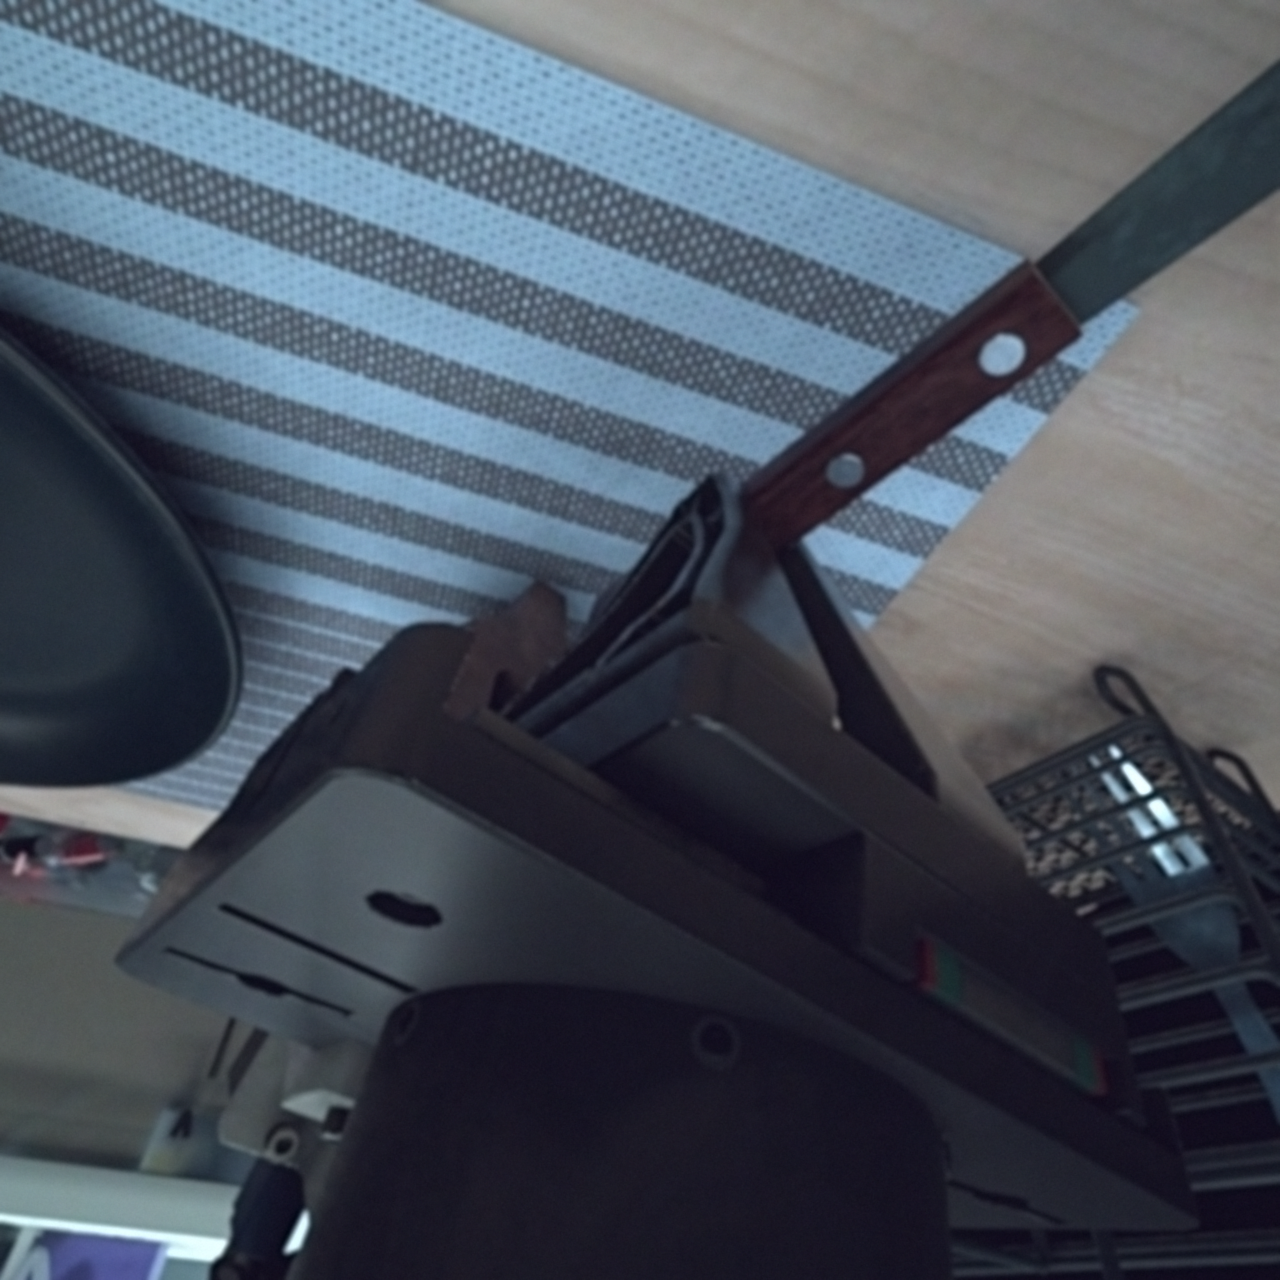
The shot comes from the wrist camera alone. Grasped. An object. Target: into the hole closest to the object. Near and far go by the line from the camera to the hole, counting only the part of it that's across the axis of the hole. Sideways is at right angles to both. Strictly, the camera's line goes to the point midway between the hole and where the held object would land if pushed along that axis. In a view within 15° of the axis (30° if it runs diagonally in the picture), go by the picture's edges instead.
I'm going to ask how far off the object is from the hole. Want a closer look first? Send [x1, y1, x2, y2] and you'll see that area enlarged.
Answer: [430, 540, 690, 800]
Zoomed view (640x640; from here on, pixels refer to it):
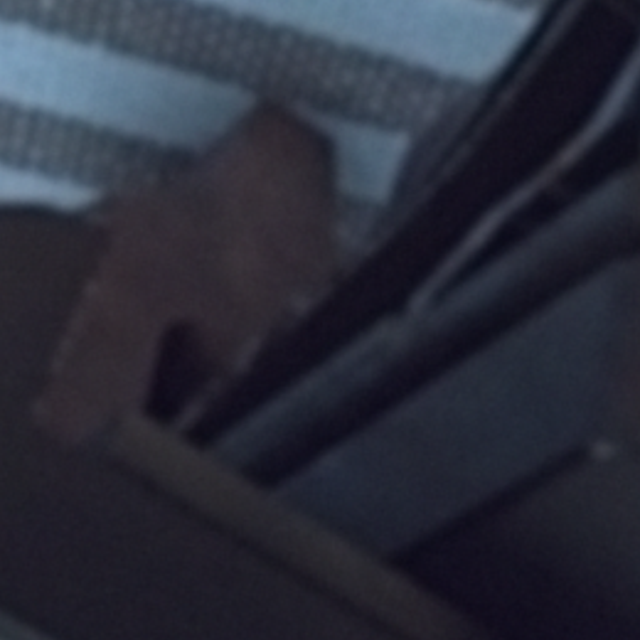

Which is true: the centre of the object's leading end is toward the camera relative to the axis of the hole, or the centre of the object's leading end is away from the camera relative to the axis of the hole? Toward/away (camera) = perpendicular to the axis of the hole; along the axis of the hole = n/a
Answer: Away

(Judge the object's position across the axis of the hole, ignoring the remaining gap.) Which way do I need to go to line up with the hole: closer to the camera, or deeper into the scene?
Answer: Closer to the camera.

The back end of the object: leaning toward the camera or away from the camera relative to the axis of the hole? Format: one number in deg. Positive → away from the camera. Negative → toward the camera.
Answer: -1

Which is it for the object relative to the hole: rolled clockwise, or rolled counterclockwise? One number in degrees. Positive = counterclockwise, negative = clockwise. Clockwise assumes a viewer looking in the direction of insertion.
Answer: -7

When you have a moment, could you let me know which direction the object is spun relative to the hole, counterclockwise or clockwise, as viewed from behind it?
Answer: Clockwise

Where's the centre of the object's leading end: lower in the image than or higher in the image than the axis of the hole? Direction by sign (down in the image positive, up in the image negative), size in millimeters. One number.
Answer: -2
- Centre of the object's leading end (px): [448, 224]
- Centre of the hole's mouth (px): [239, 419]
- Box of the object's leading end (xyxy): [378, 149, 513, 299]
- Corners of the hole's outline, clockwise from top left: [168, 305], [336, 395], [312, 534], [132, 445]
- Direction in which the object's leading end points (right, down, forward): [-0.64, 0.46, 0.62]
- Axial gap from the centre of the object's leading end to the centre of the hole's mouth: 33 mm
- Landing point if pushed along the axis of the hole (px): [238, 392]
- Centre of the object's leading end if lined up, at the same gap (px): [451, 253]
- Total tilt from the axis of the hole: 2 degrees
